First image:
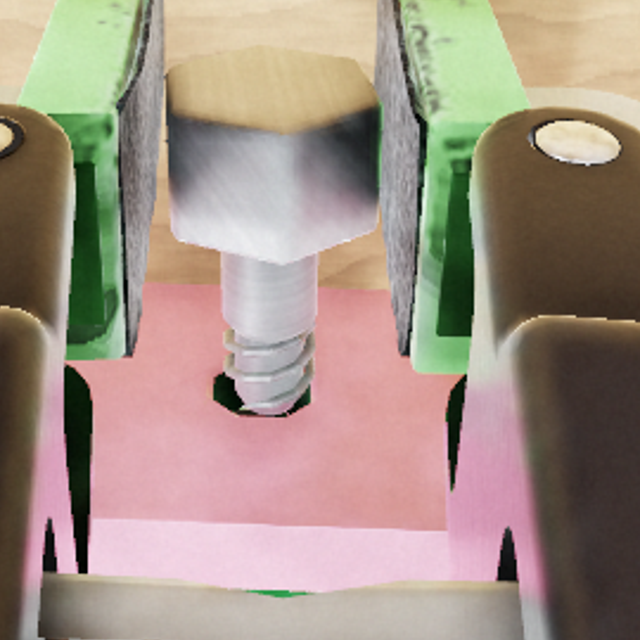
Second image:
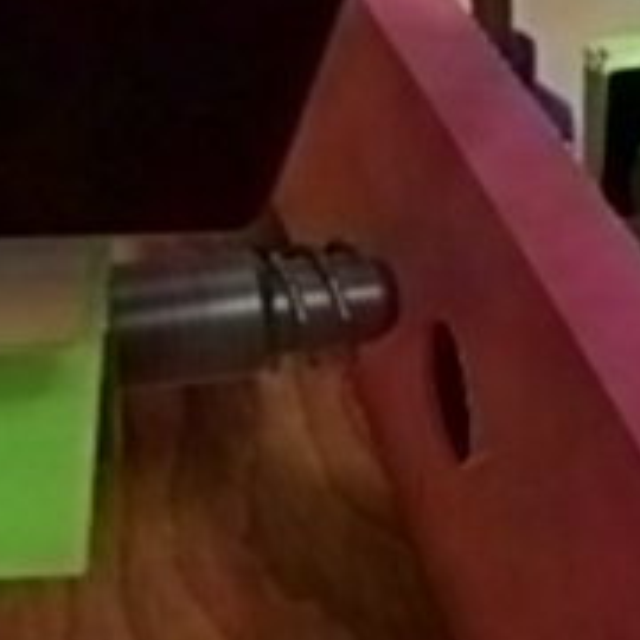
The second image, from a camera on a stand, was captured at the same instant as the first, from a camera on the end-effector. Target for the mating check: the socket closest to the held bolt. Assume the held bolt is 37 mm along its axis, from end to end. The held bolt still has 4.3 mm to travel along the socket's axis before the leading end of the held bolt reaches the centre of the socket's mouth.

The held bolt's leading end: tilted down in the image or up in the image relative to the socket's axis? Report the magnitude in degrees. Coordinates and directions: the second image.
2° down

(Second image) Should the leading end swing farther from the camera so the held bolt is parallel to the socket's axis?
No

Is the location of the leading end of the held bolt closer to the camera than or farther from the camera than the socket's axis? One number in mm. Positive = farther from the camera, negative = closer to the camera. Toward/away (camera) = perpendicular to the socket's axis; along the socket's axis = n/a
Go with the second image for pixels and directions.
-5.4

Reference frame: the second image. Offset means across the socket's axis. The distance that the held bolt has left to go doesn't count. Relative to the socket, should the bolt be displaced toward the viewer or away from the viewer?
Away from the viewer

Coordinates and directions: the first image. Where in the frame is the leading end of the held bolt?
(269, 401)

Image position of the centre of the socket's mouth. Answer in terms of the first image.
(262, 383)

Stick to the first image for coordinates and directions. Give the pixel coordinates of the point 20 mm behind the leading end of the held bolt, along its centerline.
(269, 237)

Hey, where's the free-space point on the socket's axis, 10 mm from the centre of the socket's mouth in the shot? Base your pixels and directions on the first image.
(264, 307)

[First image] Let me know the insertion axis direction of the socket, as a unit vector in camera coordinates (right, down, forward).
[-0.01, 0.95, 0.31]

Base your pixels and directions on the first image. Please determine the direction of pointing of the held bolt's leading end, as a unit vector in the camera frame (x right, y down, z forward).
[0.01, 0.93, 0.36]

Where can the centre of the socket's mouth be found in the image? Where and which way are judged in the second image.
(445, 391)

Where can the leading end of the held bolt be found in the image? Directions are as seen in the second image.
(391, 294)

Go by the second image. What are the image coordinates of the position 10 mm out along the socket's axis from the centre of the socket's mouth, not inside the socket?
(326, 411)

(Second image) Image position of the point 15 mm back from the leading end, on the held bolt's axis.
(203, 317)

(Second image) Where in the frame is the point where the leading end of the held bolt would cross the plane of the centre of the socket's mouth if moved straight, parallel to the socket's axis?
(444, 286)

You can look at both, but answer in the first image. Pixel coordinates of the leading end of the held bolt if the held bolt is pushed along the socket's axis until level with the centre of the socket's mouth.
(268, 435)

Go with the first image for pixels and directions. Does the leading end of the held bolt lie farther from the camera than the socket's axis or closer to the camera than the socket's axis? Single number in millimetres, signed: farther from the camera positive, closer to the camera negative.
-9.9

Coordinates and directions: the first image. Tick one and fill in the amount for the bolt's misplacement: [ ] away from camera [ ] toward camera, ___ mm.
Toward camera, 9.9 mm

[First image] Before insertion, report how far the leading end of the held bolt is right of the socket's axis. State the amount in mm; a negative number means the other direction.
0.8

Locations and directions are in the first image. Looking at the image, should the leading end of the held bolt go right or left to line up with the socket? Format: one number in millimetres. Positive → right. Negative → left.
-0.8
